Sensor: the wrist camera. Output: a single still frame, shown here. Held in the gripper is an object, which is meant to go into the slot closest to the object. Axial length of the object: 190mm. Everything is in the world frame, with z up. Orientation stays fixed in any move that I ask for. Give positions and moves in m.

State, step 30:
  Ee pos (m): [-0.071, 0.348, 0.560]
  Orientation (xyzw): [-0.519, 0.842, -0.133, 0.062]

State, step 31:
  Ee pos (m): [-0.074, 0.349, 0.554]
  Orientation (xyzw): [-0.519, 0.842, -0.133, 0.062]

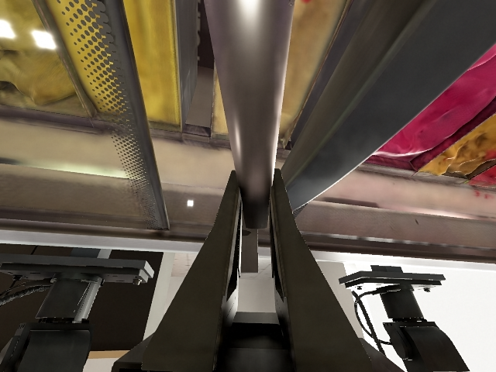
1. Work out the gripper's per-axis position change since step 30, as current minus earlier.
[-0.003, 0.001, -0.006]
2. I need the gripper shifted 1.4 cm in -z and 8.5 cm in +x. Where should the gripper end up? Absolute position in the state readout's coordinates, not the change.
[0.011, 0.349, 0.540]
